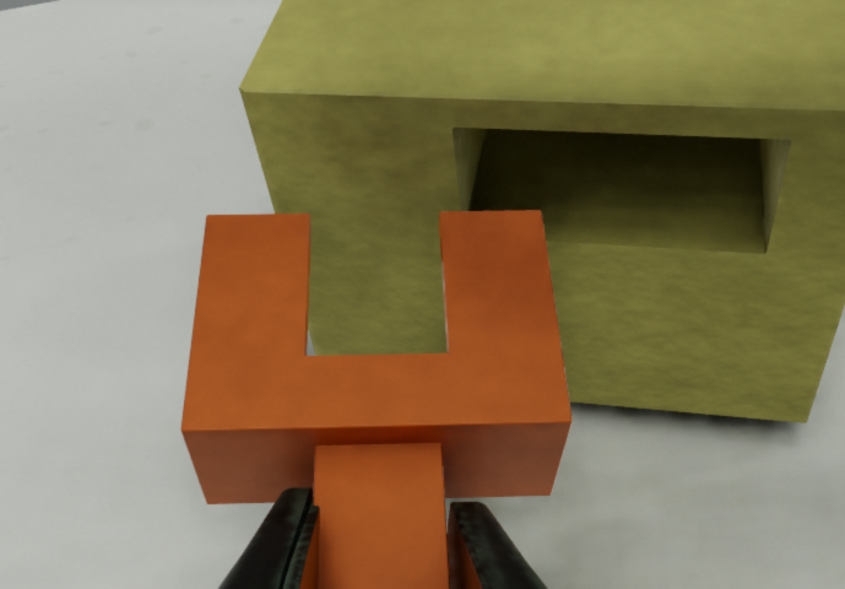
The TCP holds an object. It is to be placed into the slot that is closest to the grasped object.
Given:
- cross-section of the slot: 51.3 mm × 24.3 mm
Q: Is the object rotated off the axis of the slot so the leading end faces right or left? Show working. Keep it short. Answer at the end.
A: Leading end at [376, 257]
50 mm back along its center line: [380, 577]
If it were straight, that would be at [286, 558]
The difference has a component of 93.5 px right
At about 8.28 px/mm, that's 93.5 / 8.28 = 11.3 mm
Its rear end leans asin(11.3 / 50) = 13° that way, so its leading end points left
Answer: Left

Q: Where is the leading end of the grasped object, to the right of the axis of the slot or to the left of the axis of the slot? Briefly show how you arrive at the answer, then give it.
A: Leading end at [376, 257], slot at [612, 192]
Gap along the axis ≈ 22.4 mm
Pushed straight in, it lands at [404, 160]
Its miss has a component of 210.3 px left
Scale that way ≈ 6.1 px/mm
Offset = 210.3 / 6.1 = 34.5 mm
Answer: Left

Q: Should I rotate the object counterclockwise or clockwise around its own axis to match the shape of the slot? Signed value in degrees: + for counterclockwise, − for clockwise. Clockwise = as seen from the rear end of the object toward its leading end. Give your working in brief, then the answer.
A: Across its leading end, its midline runs from [216, 259] to [533, 254]
Matched to the slot, that would run from [220, 272] to [534, 241]
So it's rolled about 7° clockwise
Answer: 7

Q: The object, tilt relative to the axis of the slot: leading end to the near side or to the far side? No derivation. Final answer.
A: Near side
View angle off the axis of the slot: 42 degrees
